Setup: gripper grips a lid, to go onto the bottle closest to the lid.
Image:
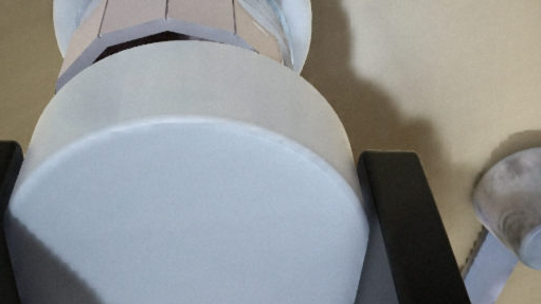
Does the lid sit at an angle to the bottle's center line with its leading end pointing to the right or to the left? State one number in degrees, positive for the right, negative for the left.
1
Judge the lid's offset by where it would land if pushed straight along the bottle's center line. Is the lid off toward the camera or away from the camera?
toward the camera
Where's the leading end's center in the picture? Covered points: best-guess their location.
x=195, y=184
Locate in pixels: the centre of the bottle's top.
x=176, y=132
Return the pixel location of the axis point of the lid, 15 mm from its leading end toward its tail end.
x=192, y=261
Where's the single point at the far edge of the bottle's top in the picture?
x=174, y=222
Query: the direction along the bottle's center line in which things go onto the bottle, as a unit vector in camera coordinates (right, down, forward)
[-0.10, -0.64, 0.77]
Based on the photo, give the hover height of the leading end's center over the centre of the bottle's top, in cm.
1.5 cm
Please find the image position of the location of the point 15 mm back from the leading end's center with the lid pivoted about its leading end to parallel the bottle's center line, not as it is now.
x=194, y=261
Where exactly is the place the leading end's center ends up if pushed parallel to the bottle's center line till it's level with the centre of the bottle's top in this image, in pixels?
x=196, y=124
